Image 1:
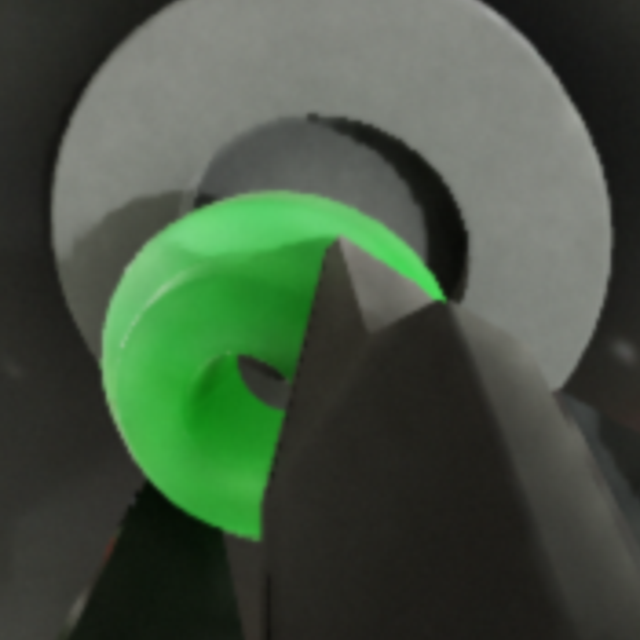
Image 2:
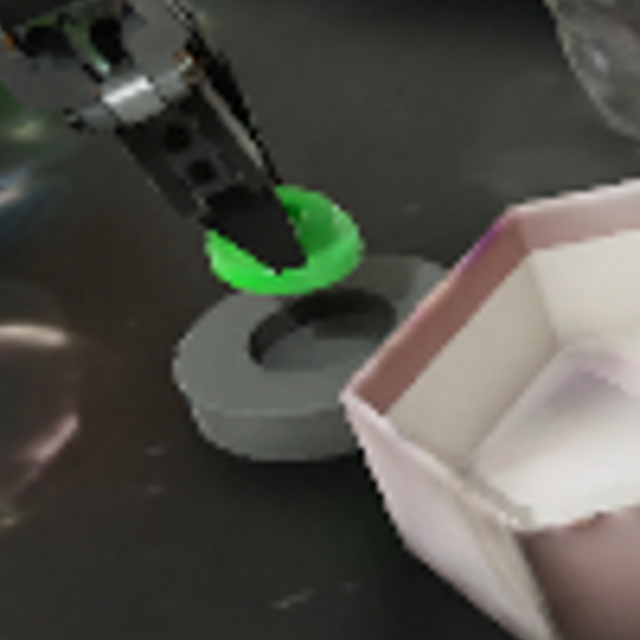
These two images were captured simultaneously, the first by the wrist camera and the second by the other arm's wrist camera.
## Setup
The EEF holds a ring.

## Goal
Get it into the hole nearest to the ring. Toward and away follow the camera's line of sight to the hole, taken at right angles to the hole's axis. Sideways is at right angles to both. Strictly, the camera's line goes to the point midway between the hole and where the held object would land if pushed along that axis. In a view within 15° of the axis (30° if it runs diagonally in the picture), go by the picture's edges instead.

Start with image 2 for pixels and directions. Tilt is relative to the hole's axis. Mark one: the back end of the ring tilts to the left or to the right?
right
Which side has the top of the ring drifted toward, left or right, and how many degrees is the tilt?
Right, 11°
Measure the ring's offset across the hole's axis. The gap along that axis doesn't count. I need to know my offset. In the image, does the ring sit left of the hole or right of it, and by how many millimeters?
Left of it, 0.7 mm
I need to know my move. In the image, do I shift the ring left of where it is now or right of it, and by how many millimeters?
Right of it, 0.7 mm
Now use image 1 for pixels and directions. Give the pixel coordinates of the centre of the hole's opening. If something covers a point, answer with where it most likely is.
(318, 260)
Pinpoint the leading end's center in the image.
(287, 363)
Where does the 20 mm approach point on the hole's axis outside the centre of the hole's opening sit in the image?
(288, 342)
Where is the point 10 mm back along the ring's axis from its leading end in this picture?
(251, 402)
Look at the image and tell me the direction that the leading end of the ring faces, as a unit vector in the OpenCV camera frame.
[0.30, -0.05, 0.95]
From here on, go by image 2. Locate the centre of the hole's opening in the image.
(321, 330)
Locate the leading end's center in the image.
(287, 256)
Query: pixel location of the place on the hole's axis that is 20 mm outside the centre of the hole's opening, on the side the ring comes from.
(294, 265)
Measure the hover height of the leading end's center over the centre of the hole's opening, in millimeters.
22.7
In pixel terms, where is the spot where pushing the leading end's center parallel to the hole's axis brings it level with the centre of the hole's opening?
(318, 330)
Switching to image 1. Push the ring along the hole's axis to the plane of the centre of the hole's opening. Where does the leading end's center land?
(321, 267)
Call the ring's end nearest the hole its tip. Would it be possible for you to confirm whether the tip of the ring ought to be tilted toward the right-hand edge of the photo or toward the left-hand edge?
It ought to be tilted toward the left-hand edge.
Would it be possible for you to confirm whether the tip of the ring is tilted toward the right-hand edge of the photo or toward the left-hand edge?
It is tilted toward the right-hand edge.
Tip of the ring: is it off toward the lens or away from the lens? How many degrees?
Away from the lens, 7°
